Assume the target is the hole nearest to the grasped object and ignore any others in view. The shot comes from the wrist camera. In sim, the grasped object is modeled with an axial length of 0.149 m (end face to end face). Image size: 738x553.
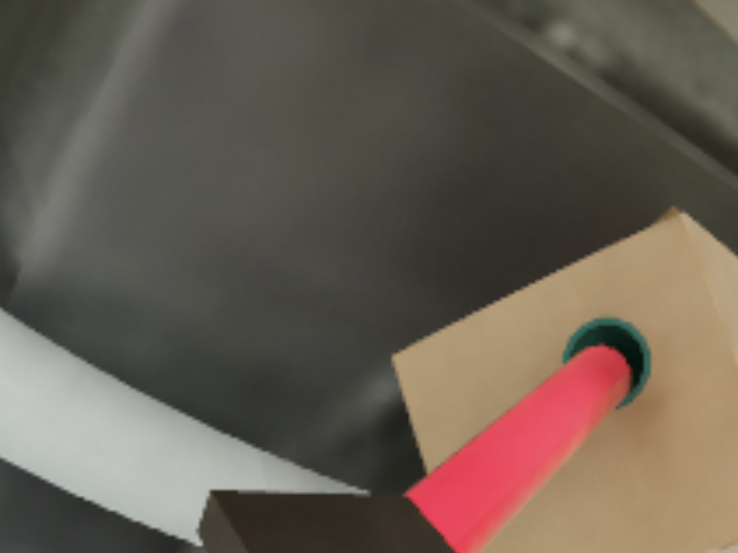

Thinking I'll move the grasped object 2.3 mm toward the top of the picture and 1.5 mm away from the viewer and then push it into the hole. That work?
No. Swing the grasped object's rear end 15° toward the top of the picture and 13° away from the viewer, pivoting on its leading end. Then make that move, and guide it straight in.
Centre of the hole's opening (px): (605, 363)
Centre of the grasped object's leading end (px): (599, 377)
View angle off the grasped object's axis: 19°
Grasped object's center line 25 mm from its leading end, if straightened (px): (527, 357)
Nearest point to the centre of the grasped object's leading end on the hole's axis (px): (595, 360)
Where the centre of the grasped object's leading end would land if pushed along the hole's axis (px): (609, 380)
